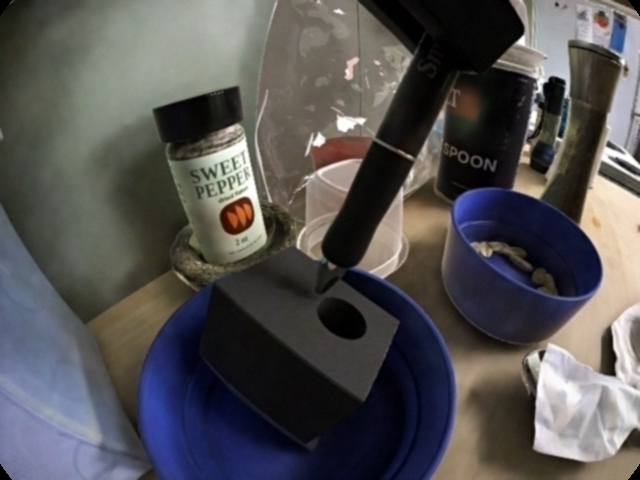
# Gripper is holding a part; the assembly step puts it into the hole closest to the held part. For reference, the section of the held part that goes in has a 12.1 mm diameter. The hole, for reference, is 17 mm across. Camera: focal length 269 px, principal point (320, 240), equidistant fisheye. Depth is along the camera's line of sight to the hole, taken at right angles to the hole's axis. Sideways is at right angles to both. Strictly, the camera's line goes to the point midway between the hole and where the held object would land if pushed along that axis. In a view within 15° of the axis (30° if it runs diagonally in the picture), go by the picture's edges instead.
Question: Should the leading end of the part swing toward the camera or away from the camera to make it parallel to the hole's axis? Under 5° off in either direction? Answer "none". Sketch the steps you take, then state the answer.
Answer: If it were straight, the part would be seen about 54° from end-on
It's seen about 53° from end-on
Its back end leans 54 - 53 = 1° toward the camera, so its leading end points away from the camera
So: none
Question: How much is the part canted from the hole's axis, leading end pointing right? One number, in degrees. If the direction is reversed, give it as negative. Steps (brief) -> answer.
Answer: Leading end at (319, 292)
50 mm back along its center line: (401, 135)
If it were straight, that would be at (406, 138)
The difference has a component of 5.3 px left
At about 4.23 px/mm, that's 5.3 / 4.23 = 1.3 mm
Its back end leans asin(1.3 / 50) = 1° that way, so its leading end points right
So: 1
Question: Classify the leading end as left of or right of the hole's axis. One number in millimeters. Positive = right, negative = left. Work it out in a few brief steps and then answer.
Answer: Leading end at (319, 292), hole at (342, 317)
Gap along the axis ≈ 2.6 mm
Pushed straight in, it lands at (315, 297)
Its miss has a component of 33.3 px left
Scale that way ≈ 3.26 px/mm
Offset = 33.3 / 3.26 = 10.2 mm
So: -10.2
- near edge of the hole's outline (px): (333, 333)
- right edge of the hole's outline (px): (365, 332)
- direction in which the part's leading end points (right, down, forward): [-0.38, 0.80, 0.46]
